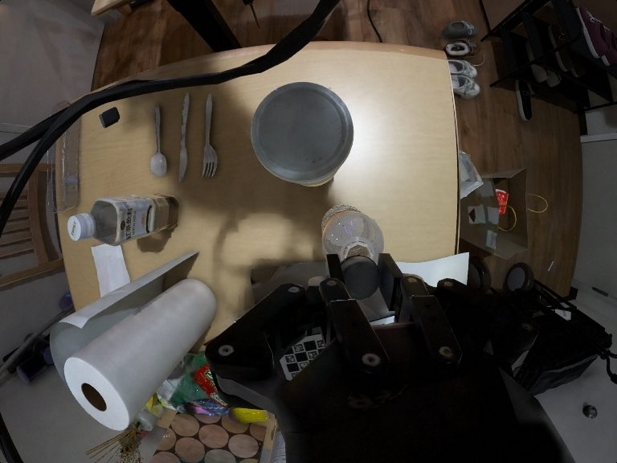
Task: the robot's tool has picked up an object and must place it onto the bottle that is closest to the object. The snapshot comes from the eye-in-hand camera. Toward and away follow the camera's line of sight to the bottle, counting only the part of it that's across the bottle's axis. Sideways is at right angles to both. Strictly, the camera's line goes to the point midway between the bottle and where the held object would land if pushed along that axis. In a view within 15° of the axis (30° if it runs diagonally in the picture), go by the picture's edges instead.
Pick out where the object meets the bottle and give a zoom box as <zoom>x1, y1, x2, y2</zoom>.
<zoom>290, 230, 390, 330</zoom>
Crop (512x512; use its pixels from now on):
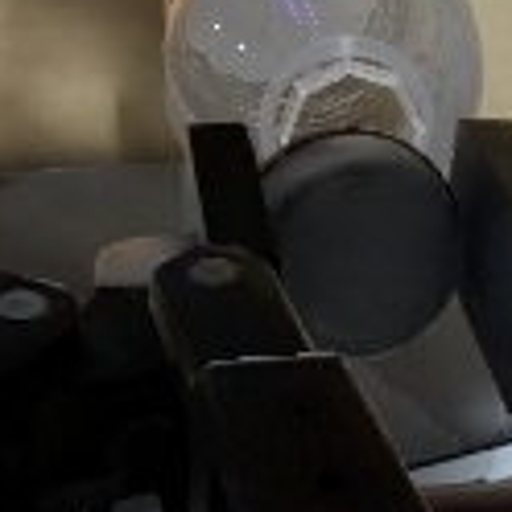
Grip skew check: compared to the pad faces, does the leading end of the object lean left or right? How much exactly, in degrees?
0°
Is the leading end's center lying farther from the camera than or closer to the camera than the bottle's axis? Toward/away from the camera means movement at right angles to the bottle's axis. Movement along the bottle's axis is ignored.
closer
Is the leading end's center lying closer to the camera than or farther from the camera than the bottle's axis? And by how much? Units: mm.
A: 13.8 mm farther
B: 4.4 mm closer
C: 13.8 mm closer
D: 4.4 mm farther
B
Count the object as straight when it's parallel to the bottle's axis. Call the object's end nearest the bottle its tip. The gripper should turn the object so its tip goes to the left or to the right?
So the tip goes to the right.
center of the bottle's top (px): (353, 136)
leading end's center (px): (345, 239)
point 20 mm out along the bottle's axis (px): (370, 168)
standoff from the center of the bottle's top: 56.3 mm
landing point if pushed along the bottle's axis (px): (303, 132)
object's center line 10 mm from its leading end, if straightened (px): (355, 266)
